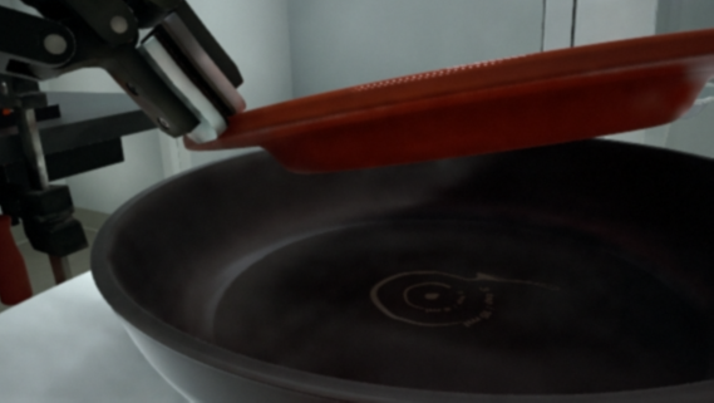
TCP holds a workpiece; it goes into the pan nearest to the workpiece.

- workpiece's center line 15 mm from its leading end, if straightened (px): (469, 117)

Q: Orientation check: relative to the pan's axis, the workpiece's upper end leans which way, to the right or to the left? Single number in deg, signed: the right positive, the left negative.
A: -8

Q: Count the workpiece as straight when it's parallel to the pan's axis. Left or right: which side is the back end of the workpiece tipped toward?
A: Left
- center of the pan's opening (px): (439, 194)

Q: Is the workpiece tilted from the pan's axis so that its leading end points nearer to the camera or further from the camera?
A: nearer
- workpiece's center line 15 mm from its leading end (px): (464, 117)
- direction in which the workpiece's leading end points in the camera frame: [0.15, 0.99, 0.04]

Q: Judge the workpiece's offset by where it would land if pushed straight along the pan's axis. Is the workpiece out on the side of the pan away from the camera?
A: Yes

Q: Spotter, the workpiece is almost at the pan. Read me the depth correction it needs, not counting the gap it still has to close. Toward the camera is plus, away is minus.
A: +7 mm
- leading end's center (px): (468, 149)
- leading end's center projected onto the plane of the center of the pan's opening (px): (467, 190)
